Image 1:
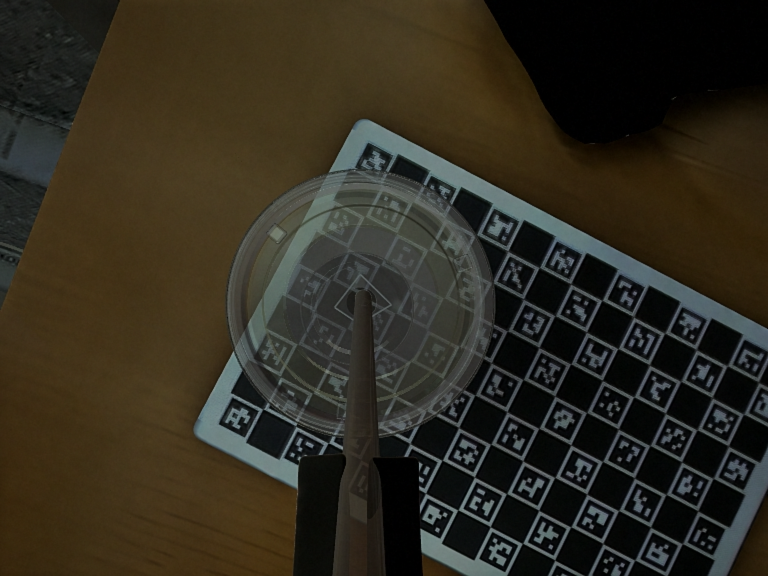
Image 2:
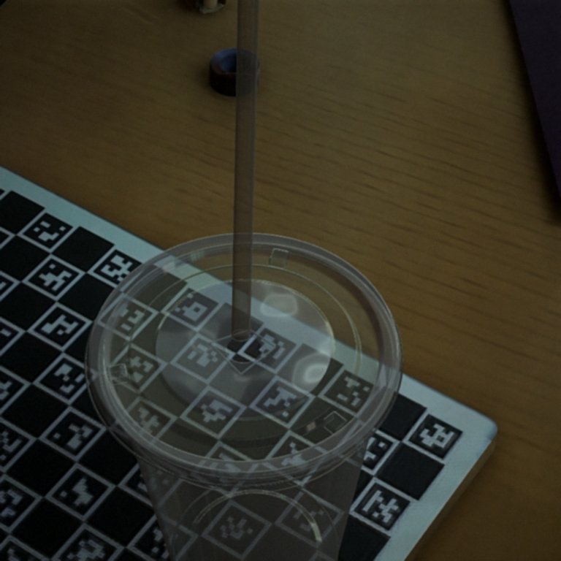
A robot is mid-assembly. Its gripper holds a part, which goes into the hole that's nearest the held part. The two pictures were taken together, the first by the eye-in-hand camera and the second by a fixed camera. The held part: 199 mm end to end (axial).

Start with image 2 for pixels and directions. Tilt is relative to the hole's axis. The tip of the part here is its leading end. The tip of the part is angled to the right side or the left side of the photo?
It is angled to the left side.
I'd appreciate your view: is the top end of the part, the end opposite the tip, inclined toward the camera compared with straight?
No
